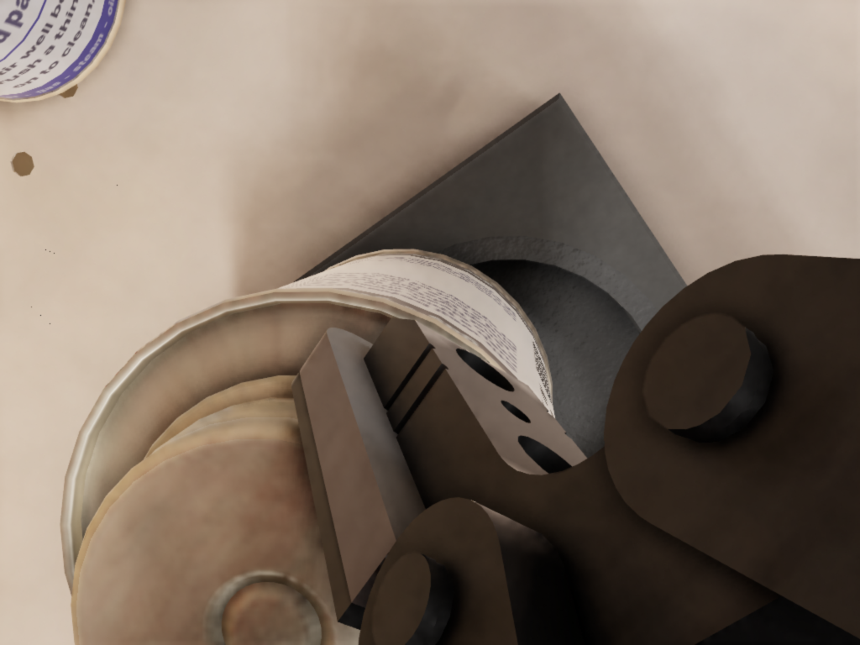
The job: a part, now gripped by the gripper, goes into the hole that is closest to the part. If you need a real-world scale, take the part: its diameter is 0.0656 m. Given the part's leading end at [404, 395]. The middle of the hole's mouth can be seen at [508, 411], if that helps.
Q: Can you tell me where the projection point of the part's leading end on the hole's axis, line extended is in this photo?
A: [508, 424]
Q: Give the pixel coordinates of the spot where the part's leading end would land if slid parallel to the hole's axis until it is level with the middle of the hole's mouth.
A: [410, 384]
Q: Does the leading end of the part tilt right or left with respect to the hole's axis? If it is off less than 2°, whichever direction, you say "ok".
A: ok
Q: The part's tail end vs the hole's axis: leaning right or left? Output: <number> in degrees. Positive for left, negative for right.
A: 0
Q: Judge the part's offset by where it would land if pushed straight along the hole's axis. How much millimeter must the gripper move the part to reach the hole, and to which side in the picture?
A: 23 mm to the right
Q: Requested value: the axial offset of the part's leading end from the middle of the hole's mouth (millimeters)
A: 11 mm
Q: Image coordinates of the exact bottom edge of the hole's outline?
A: [506, 554]
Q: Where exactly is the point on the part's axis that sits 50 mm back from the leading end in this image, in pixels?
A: [360, 472]
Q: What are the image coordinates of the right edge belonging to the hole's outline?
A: [665, 415]
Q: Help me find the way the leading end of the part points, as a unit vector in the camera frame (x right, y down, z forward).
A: [0.11, -0.15, 0.98]
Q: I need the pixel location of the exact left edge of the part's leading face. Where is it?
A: [260, 392]
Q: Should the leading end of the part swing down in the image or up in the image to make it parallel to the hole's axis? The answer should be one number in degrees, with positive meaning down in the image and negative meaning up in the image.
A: 0
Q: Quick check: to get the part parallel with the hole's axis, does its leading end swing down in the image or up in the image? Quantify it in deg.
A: 0°
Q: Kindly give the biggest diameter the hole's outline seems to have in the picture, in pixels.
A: 307 px
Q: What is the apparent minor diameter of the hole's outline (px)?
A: 293 px
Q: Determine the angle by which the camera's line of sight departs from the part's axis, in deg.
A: 16°
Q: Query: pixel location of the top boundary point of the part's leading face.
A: [403, 248]
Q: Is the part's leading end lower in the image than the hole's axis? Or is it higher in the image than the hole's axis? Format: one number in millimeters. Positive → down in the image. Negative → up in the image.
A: -6
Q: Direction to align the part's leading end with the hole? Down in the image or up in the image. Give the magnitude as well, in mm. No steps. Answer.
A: down, 6 mm
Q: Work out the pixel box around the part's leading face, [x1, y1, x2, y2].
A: [262, 249, 552, 535]
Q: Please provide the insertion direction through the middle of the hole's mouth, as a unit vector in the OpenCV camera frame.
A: [0.10, -0.16, 0.98]
